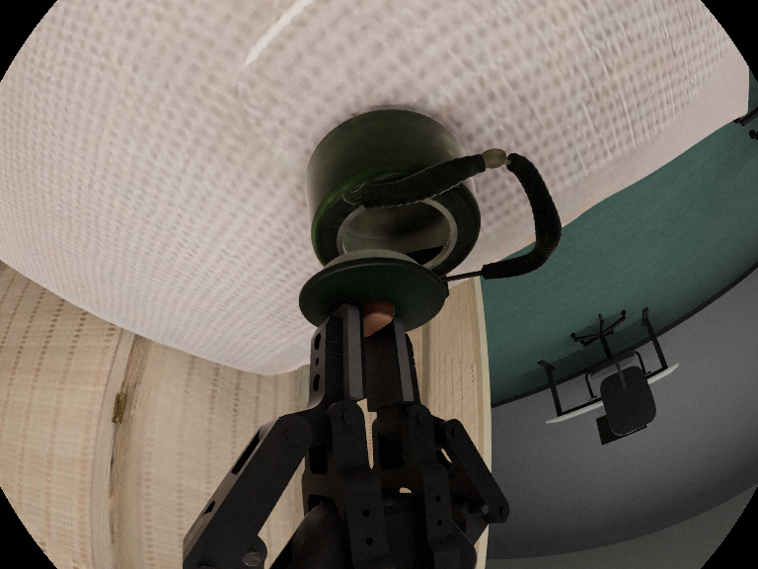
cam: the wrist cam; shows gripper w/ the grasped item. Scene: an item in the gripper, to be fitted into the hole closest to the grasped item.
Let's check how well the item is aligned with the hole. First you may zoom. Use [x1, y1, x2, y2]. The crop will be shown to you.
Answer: [210, 100, 530, 420]
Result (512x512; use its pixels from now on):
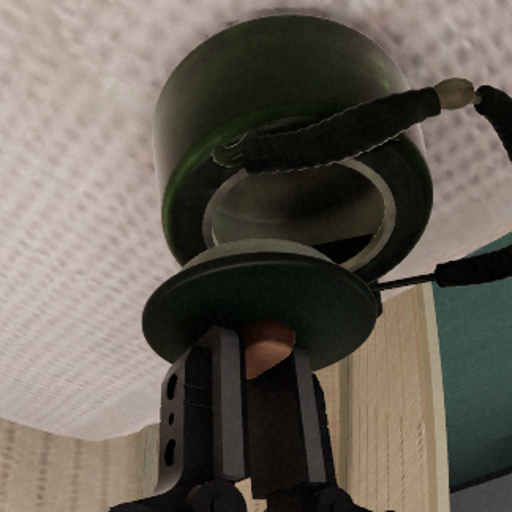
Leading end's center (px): x=257, y=292
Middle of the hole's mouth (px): x=300, y=230
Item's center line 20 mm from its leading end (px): x=261, y=357
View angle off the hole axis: 47°
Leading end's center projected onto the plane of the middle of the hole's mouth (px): x=254, y=234
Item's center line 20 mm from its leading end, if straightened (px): x=262, y=356
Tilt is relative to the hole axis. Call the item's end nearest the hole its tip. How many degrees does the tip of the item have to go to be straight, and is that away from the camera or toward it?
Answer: 2°, away from the camera
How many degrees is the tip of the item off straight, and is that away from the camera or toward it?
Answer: 2°, toward the camera
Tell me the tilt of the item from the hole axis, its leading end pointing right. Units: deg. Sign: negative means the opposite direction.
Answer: 0
